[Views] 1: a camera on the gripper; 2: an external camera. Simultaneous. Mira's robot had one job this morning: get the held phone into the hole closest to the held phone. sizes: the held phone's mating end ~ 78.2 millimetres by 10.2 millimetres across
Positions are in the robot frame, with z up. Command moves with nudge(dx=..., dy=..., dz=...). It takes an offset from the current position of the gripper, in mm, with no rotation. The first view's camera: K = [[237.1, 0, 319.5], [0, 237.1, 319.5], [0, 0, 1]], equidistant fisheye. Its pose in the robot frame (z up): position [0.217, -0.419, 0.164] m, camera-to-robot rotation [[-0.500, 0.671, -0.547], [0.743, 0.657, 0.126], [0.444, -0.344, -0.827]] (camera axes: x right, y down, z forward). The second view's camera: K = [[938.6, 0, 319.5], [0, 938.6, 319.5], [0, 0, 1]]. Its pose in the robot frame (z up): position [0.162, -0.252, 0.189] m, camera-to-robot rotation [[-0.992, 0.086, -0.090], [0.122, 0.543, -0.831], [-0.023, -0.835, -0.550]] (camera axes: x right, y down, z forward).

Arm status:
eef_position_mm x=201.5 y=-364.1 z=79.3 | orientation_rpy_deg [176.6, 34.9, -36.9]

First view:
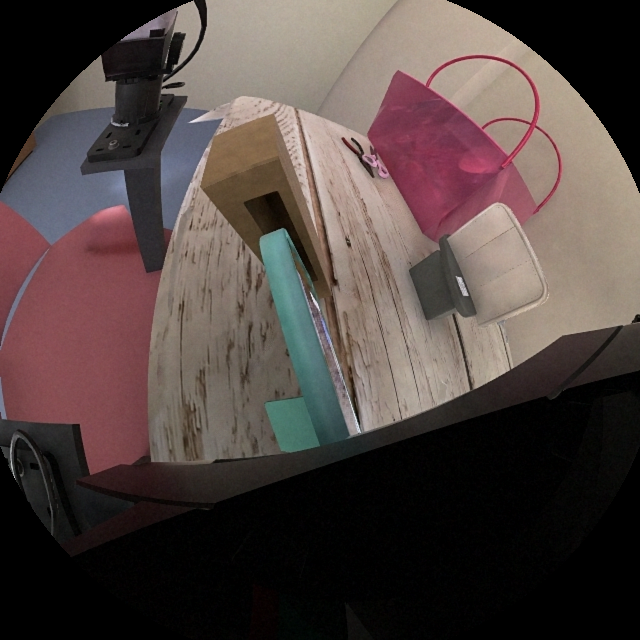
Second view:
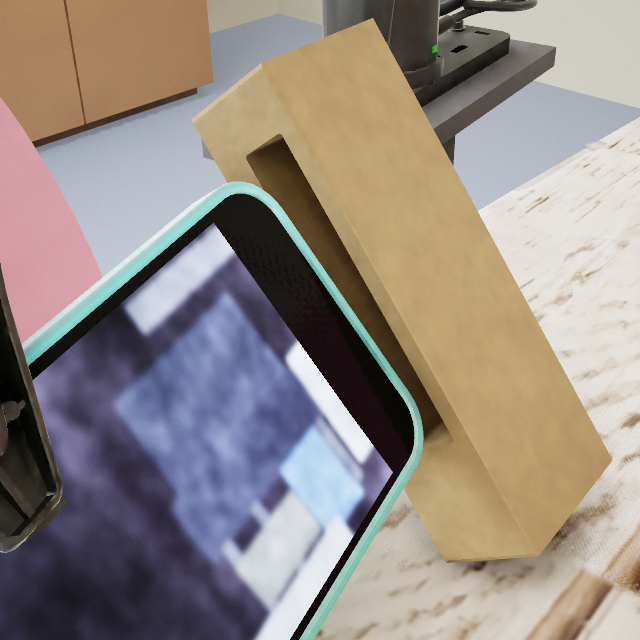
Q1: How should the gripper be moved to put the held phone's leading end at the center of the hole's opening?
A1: nudge(dx=-4.2, dy=-3.7, dz=0.0)
